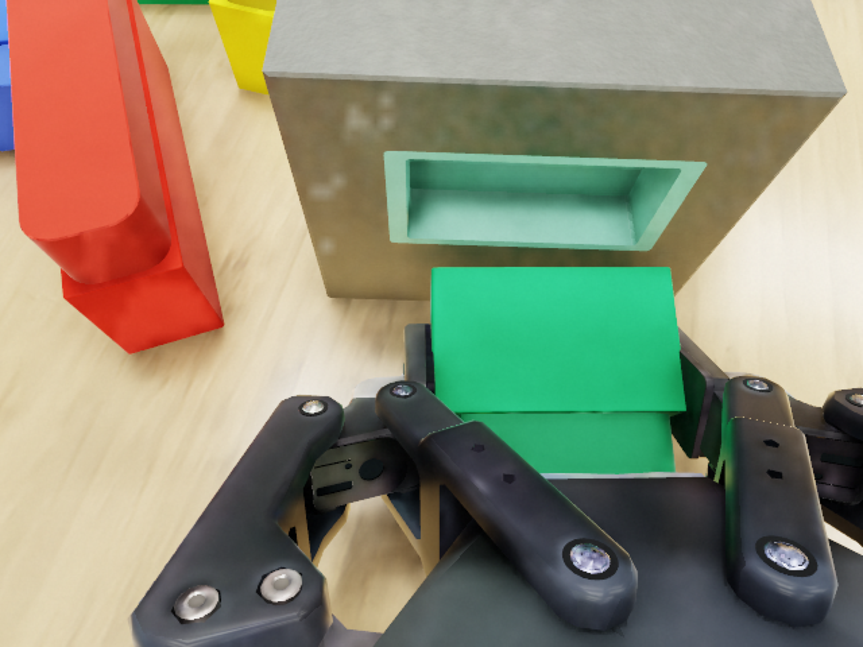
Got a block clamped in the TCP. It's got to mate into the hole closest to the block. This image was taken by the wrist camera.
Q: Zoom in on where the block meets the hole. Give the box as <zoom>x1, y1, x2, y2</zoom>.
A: <zoom>270, 100, 770, 600</zoom>
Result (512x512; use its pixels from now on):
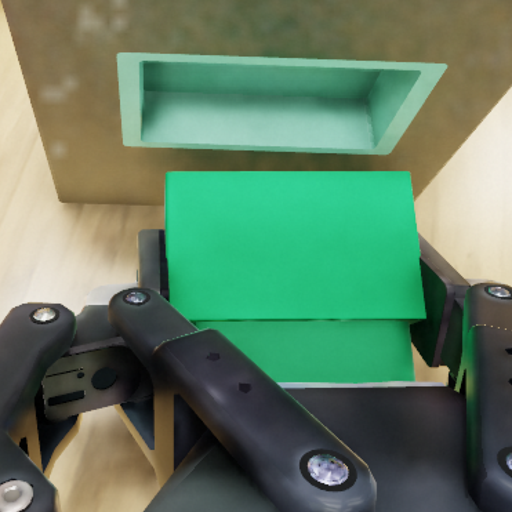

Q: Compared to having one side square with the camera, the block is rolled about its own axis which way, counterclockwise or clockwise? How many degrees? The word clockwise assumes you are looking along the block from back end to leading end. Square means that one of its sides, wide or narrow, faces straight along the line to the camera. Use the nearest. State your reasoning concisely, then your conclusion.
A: Across its leading end, its midline runs from [164, 192] to [388, 191]
Square to the camera, that would run from [166, 199] to [395, 183]
So it's rolled about 12° clockwise
Answer: clockwise, 12°

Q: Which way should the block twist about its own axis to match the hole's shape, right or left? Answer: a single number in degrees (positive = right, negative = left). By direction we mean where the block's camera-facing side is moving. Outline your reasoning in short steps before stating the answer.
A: Across its leading end, its midline runs from [164, 192] to [388, 191]
Matched to the hole, that would run from [164, 191] to [388, 191]
So it's rolled about 1° left
Answer: 1

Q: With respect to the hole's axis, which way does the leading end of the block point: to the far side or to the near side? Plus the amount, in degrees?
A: near side, 10°

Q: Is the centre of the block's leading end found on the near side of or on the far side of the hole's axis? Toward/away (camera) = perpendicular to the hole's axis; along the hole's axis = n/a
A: far side

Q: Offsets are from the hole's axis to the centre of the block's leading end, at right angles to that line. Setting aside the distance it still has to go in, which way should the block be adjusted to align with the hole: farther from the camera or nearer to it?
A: Nearer

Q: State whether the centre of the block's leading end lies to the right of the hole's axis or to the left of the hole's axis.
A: right

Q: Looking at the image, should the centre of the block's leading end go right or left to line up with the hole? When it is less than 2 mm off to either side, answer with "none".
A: none

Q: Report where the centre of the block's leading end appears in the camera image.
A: [276, 191]

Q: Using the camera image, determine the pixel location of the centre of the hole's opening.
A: [268, 109]

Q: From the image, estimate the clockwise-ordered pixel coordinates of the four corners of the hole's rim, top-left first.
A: [138, 60], [423, 70], [374, 149], [140, 141]

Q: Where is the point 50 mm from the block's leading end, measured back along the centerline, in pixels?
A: [288, 374]

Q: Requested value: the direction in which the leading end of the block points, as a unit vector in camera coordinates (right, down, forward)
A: [-0.01, -0.96, 0.28]

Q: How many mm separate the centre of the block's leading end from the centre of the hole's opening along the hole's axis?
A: 9.1 mm

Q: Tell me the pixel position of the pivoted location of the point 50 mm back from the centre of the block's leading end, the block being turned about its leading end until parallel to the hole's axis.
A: [288, 370]

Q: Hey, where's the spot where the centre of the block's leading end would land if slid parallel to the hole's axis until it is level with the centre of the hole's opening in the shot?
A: [275, 164]
